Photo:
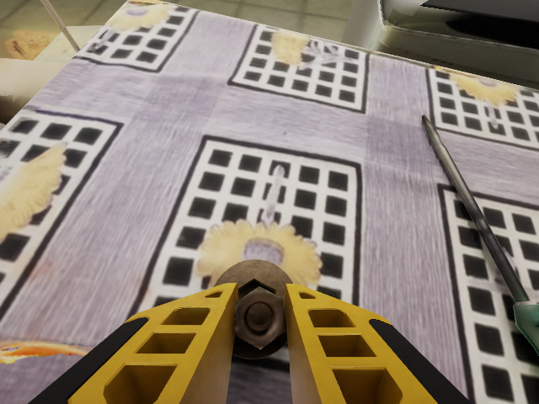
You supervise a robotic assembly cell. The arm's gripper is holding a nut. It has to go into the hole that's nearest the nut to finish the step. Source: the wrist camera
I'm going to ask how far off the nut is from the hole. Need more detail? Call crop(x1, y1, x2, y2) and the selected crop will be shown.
crop(190, 250, 310, 370)
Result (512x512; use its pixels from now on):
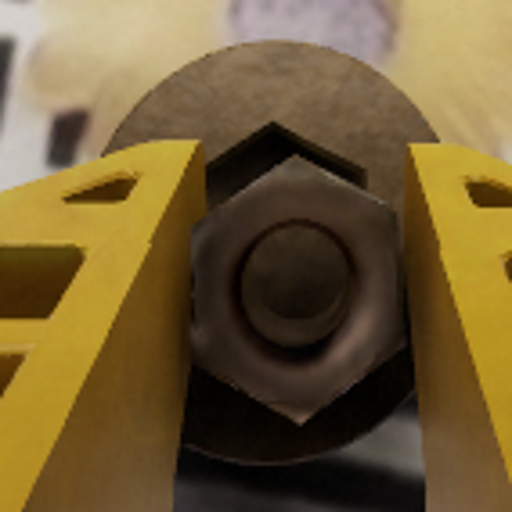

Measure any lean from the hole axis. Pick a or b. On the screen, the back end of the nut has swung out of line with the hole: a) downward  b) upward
a

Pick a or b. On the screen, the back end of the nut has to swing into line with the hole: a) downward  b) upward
b
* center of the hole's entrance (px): (274, 234)
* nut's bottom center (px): (298, 266)

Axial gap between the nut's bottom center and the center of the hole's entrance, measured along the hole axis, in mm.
Unclear when looking along the axis: about 0 to 6 mm. A side view would help.

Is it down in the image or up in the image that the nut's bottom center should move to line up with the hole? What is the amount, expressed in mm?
up, 3.0 mm

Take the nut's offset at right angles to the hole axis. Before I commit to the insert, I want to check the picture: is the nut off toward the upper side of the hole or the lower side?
It's off toward the lower side in the picture.
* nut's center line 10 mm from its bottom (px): (296, 282)
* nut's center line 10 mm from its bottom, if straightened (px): (301, 267)
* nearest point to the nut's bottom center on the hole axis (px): (274, 233)
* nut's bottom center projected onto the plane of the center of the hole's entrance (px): (298, 266)
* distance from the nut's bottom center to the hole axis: 3.9 mm
